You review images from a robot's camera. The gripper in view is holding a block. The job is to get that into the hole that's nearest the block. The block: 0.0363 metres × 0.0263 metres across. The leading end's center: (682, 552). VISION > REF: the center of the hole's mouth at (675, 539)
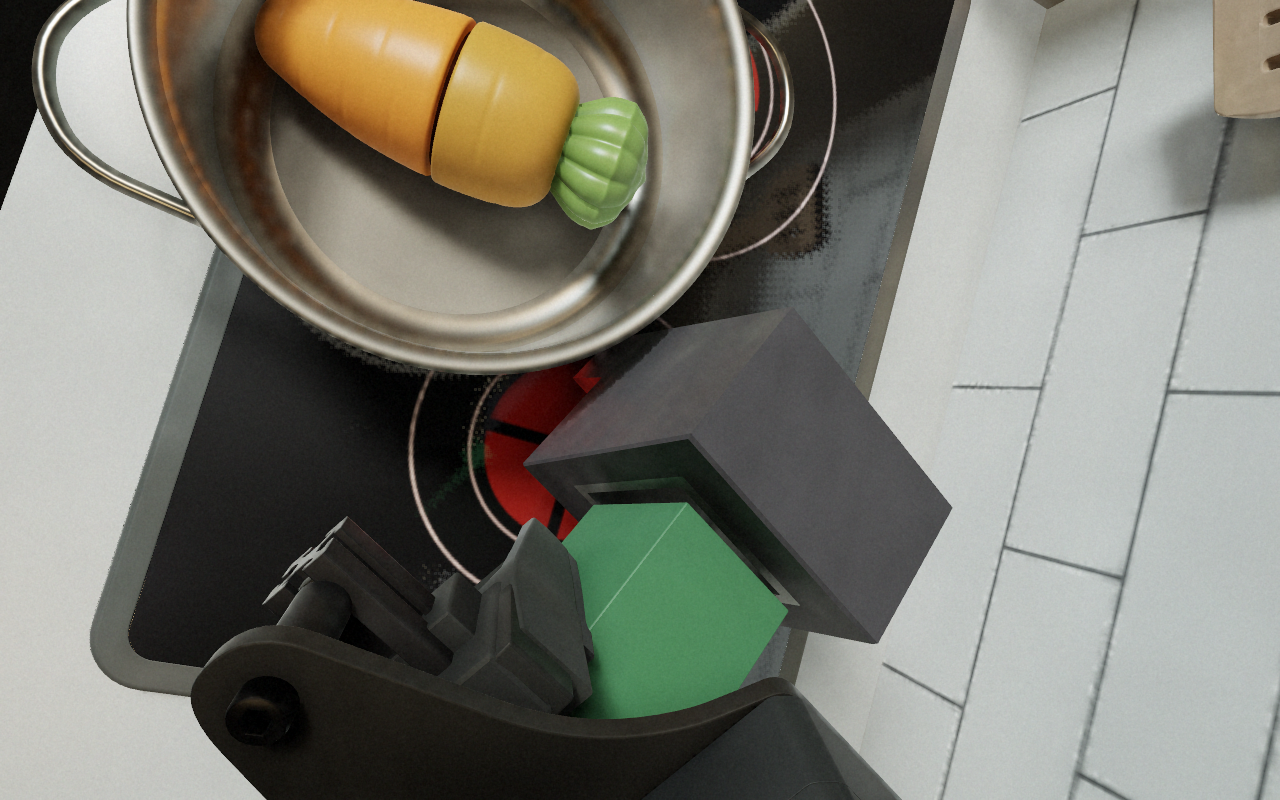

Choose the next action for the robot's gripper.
Move the block 3 mm left and 6 mm away from the camera. Then guide it straight in.

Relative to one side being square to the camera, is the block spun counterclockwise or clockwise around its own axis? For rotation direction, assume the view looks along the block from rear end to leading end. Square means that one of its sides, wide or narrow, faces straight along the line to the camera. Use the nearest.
clockwise

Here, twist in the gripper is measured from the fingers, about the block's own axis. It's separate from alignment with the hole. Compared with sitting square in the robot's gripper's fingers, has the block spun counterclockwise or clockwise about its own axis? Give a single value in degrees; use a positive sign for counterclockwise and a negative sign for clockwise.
1.9

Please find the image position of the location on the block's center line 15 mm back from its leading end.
(632, 618)

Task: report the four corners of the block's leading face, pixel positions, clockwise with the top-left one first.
(593, 504), (687, 501), (789, 610), (678, 590)

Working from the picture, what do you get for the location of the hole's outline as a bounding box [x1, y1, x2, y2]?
[587, 487, 780, 595]

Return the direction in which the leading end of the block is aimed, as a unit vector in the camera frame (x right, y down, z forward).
[0.60, -0.68, 0.42]

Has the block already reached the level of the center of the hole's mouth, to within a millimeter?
no

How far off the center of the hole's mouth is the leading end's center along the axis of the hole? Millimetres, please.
3 mm

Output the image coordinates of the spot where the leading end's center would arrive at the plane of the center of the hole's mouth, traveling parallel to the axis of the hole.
(692, 538)

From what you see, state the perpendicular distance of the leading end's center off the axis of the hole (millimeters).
7
